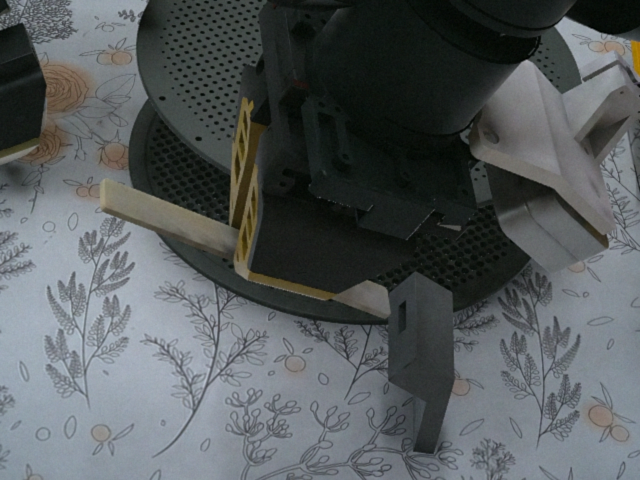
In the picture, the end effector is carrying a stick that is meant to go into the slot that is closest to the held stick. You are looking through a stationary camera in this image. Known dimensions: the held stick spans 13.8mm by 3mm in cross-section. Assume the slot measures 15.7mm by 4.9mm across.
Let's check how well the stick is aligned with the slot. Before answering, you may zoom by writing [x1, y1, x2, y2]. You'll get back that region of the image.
[340, 270, 440, 370]
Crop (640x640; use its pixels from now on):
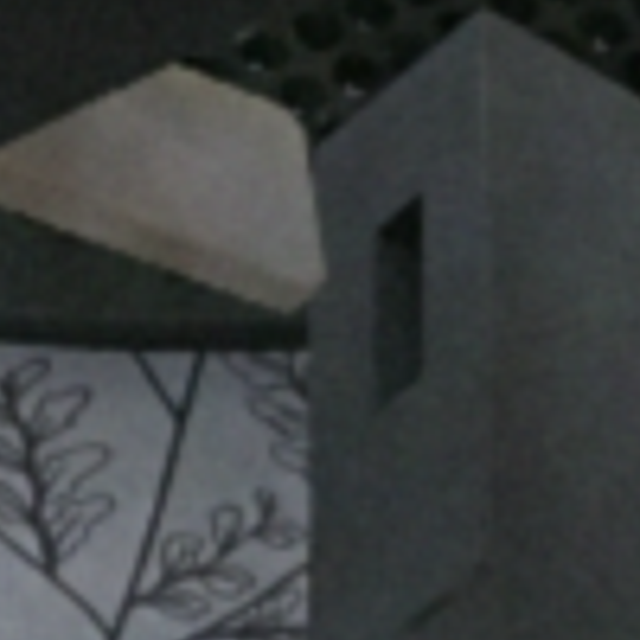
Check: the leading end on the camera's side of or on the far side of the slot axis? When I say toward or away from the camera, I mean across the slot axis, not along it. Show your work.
Leading end at [302, 216], slot at [399, 302]
Gap along the axis ≈ 9.9 mm
Pushed straight in, it lands at [427, 287]
Its miss has a component of 17.1 px towards the camera
Scale that way ≈ 7.57 px/mm
Offset = 17.1 / 7.57 = 2.3 mm
Final answer: Camera's side
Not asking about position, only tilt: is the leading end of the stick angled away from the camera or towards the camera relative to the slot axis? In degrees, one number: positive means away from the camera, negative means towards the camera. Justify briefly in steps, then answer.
If it were straight, the stick would be seen about 63° from end-on
It's seen about 54° from end-on
Its rear end leans 63 - 54 = 9° towards the camera, so its leading end points away from the camera
Final answer: 9
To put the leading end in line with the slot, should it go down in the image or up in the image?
Down
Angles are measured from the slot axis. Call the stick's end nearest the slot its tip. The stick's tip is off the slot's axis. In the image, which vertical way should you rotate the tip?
Down
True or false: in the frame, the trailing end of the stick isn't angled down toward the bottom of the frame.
False
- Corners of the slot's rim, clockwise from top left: [374, 230], [424, 189], [424, 375], [373, 416]
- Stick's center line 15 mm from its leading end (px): [113, 143]
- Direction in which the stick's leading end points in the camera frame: [0.78, 0.31, 0.54]
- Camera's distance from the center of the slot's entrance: 66.7 cm
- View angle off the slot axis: 62 deg
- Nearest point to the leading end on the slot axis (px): [274, 231]
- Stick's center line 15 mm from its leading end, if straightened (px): [109, 106]
